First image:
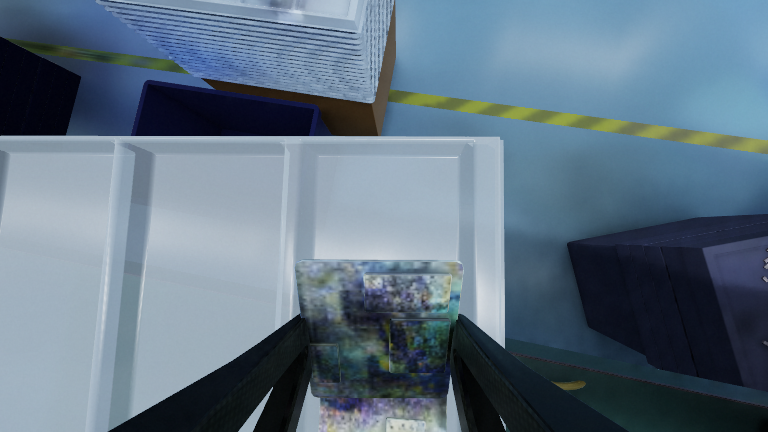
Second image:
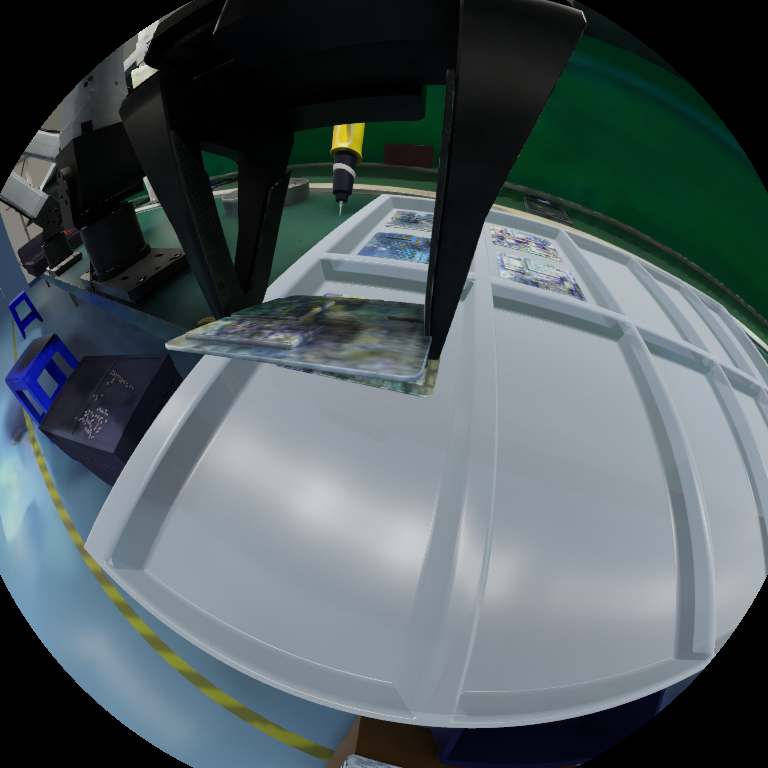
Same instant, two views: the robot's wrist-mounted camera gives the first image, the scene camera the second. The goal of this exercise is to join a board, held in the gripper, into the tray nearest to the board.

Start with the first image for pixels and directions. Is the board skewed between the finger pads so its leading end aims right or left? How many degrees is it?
Hard to tell from this view: somewhere between 8 degrees left and 27 degrees right. A closer look or another angle would help.

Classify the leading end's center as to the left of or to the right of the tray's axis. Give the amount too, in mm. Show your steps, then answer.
Leading end at (379, 335), tray at (381, 314)
Gap along the axis ≈ 21.4 mm
Pushed straight in, it lands at (382, 315)
Its miss has a component of 1.9 px right
Scale that way ≈ 2.11 px/mm
Offset = 1.9 / 2.11 = 0.9 mm
=> Right, 0.9 mm

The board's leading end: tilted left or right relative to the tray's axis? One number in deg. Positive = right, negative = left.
-7

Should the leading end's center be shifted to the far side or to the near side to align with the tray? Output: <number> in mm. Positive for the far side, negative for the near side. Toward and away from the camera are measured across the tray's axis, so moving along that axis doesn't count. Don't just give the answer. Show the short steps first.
The first image: leading end at (379, 335), tray at (381, 314)
The second image: leading end at (326, 320), tray at (335, 375)
Let g be the gap along the axis, d the offset away from the first image's camera, and s the offset to the right in the first image
s ≈ 0.9 mm
In the first image it looks 7.4 mm out along the axis: 0.33 g + 0.94 d - 0.01 s = 7.4
In the second image it looks 15.4 mm out along the axis: 0.7 g + 0.58 d + 0.42 s = 15.4
Solving: g = 21.1 mm, d = 0.5 mm
=> -0.5

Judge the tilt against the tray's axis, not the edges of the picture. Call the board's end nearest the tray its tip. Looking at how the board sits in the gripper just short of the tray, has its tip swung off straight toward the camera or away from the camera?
Its tip has swung 22° toward the camera.

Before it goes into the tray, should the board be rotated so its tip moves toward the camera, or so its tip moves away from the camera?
It should be rotated so its tip moves away from the camera.

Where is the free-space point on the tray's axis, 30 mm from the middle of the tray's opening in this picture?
(375, 344)

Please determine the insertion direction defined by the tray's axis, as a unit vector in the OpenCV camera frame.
[0.06, 0.07, 1.00]

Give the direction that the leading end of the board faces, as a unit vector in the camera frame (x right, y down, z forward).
[0.00, -0.32, 0.95]

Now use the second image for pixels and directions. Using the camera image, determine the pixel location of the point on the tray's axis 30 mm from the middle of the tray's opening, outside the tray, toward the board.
(325, 294)

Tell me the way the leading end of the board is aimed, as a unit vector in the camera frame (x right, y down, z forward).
[-0.05, 0.90, 0.43]

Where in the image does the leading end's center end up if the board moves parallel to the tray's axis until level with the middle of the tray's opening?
(333, 374)

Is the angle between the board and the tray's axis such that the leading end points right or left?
Left
